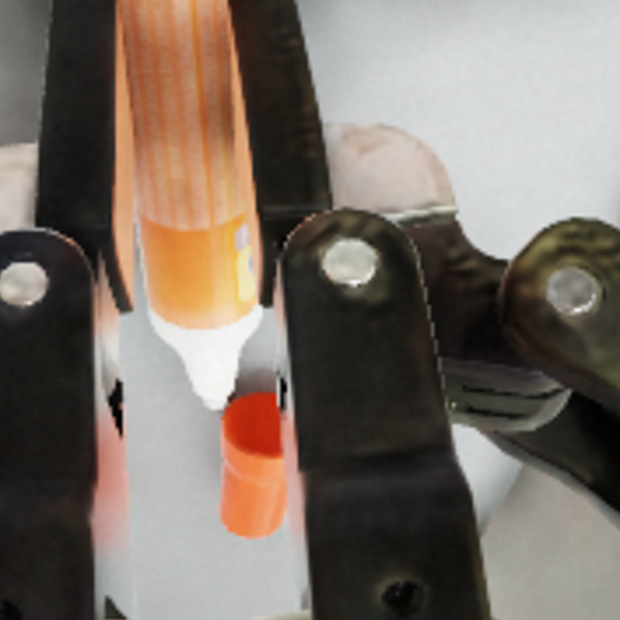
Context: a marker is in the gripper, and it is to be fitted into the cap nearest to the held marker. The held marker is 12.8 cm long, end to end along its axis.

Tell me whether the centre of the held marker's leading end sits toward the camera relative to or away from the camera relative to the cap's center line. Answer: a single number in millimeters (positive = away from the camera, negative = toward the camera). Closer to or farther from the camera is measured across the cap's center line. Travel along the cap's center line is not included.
1.8
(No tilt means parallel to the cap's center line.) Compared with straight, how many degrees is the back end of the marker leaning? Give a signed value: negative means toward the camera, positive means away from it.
-5°
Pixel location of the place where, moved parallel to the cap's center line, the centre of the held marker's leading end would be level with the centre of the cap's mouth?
[214, 409]
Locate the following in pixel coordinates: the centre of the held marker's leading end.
[215, 403]
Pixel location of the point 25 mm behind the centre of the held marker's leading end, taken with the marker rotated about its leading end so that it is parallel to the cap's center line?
[228, 295]
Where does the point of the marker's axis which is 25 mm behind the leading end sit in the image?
[205, 304]
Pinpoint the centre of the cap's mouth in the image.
[267, 424]
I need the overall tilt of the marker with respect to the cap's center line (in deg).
8
